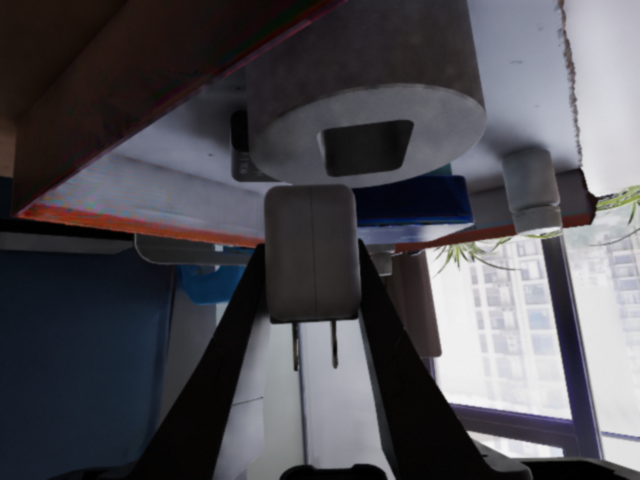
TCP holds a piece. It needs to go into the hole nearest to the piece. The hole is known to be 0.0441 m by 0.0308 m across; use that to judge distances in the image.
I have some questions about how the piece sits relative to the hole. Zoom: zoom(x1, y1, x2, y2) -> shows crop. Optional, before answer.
zoom(110, 70, 480, 440)
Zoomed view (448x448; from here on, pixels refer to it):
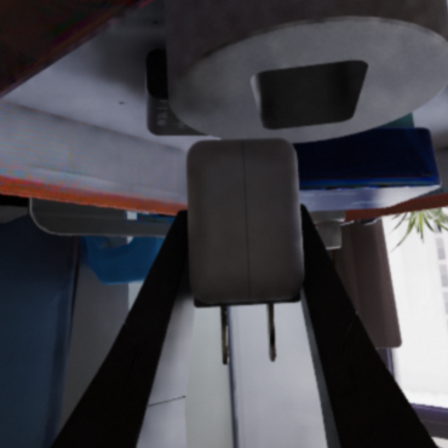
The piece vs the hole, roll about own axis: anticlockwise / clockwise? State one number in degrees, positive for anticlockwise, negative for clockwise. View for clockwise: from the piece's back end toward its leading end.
-10
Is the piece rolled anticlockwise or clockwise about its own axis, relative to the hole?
Clockwise
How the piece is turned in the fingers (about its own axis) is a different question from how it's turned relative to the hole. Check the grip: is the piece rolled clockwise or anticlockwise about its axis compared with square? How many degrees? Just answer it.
Clockwise, 7°
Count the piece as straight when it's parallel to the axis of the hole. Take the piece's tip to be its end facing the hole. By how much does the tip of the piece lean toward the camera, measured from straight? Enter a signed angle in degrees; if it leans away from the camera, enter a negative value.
3°
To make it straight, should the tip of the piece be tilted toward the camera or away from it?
The tip should be tilted 3° away from the camera.
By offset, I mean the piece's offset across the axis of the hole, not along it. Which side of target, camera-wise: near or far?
Near.
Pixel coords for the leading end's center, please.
(239, 152)
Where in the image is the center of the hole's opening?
(307, 100)
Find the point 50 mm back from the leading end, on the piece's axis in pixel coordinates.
(247, 327)
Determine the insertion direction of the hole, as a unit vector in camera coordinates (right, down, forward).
[-0.08, -0.98, 0.18]
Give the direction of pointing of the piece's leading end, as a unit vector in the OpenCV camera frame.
[-0.05, -0.99, 0.12]
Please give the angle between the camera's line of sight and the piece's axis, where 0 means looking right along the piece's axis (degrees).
76°
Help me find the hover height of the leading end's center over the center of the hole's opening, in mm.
14.8 mm
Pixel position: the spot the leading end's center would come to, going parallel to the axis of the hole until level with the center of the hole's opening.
(235, 104)
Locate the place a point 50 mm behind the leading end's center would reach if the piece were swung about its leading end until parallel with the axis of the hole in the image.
(252, 328)
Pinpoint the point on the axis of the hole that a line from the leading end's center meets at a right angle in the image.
(312, 147)
